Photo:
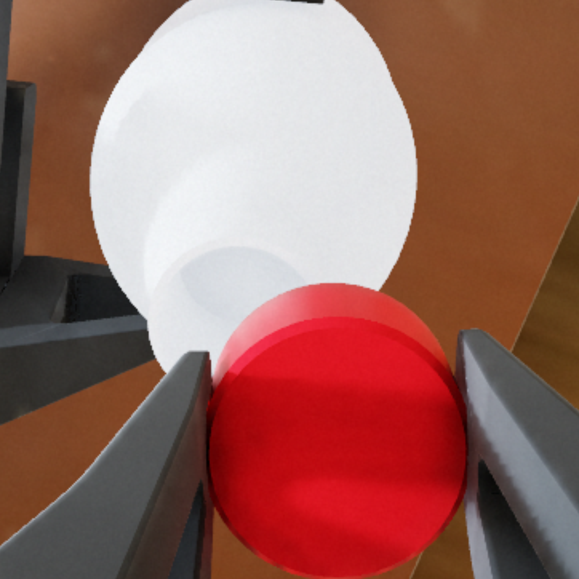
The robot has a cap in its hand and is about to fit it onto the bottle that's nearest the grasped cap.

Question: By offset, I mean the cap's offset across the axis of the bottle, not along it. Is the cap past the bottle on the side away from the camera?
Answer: Yes
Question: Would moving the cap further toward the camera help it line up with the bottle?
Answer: Yes
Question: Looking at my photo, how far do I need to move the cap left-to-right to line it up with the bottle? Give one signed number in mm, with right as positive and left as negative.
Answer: -12 mm
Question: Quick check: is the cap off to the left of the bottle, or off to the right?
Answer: It's off to the right.
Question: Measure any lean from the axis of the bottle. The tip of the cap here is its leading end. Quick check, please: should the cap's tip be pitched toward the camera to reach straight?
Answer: Yes
